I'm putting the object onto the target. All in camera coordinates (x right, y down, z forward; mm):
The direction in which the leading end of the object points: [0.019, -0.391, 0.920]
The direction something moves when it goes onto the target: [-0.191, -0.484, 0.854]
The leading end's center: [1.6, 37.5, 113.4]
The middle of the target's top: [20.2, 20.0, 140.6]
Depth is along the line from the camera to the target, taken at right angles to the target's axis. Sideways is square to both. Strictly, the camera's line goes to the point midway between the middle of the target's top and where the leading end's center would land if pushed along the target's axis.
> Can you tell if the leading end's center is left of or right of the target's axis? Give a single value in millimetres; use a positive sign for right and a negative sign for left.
-23.8
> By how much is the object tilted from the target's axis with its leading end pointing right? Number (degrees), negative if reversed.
9.3
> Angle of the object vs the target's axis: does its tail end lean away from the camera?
No
